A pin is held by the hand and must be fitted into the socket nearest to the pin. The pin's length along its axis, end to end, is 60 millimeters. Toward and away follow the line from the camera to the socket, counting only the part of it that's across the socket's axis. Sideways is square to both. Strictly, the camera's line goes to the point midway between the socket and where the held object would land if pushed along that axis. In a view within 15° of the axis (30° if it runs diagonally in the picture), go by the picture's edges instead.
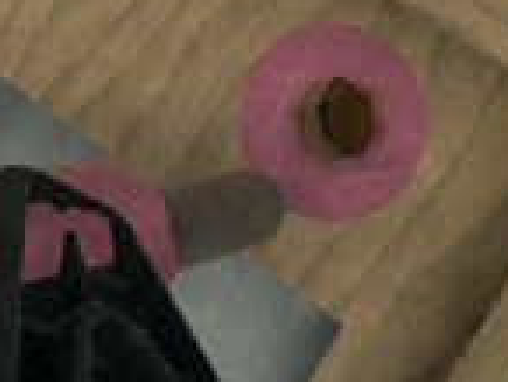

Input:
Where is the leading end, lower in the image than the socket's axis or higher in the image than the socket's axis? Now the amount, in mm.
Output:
Lower, 5.7 mm

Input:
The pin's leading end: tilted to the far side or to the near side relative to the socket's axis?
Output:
Near side

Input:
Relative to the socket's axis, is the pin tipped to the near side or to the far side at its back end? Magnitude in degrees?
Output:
Far side, 6°

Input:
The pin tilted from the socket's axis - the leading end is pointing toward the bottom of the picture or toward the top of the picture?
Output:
Down

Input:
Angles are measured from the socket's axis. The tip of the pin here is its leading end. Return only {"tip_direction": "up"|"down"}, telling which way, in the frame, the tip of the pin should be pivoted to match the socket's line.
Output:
{"tip_direction": "up"}

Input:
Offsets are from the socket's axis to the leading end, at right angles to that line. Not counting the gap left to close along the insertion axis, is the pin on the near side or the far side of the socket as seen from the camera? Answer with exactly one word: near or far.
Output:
far

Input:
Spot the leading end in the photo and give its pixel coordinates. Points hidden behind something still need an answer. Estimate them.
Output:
(265, 202)

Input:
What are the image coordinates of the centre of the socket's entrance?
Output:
(330, 121)

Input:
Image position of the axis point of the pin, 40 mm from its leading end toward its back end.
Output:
(45, 264)

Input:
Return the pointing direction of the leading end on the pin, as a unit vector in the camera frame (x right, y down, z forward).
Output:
[0.41, 0.06, 0.91]

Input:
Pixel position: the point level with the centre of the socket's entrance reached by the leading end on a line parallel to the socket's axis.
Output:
(309, 184)
